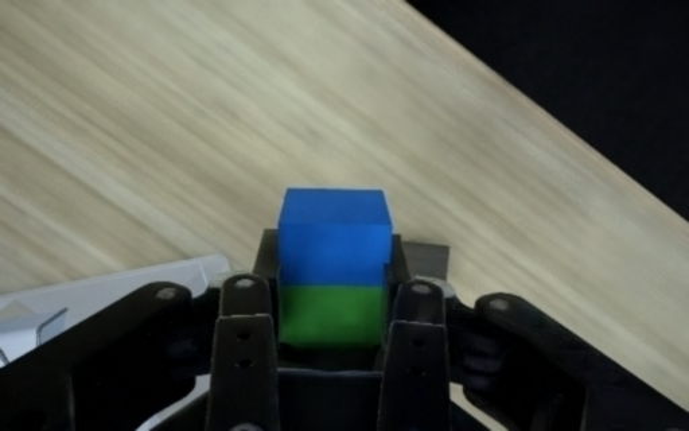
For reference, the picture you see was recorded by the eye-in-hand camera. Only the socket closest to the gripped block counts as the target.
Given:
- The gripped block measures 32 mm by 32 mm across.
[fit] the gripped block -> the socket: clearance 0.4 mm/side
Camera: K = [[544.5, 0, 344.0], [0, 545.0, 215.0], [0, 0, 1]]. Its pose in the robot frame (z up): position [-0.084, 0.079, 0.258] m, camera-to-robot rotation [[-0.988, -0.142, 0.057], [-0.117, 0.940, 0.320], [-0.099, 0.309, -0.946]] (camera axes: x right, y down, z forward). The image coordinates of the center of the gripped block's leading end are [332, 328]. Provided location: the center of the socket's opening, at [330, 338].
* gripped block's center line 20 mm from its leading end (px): [333, 274]
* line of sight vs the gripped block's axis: 58 degrees
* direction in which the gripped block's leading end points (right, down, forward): [-0.03, 0.94, 0.35]
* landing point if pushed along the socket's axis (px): [331, 335]
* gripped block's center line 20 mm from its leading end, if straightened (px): [333, 272]

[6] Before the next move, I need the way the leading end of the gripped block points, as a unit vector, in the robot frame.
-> [-0.08, 1.00, -0.04]

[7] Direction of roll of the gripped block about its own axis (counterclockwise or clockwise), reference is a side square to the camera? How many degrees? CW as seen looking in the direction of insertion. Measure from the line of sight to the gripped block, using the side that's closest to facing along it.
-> 1 degree counterclockwise

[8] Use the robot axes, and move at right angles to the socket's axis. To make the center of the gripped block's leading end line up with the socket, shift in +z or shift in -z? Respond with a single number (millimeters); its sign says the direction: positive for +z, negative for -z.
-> 2

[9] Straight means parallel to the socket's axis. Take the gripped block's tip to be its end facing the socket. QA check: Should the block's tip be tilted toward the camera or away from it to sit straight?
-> The tip should be tilted 2° toward the camera.

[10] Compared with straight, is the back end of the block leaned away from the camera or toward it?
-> Toward the camera

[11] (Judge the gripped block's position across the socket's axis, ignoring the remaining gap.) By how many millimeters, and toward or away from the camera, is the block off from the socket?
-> 2 mm away from the camera.

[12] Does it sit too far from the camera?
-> Yes.

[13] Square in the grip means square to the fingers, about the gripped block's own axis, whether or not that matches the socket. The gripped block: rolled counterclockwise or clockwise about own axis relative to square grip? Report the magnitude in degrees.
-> 1 degree counterclockwise

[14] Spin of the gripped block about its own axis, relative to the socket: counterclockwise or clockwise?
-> counterclockwise

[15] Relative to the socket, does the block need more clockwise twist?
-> Yes.

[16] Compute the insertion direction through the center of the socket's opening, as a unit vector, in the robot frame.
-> [-0.09, 1.00, 0.00]

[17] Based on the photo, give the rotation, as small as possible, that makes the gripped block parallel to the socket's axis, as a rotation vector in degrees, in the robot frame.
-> [2, 0, 0]
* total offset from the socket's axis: 2 mm
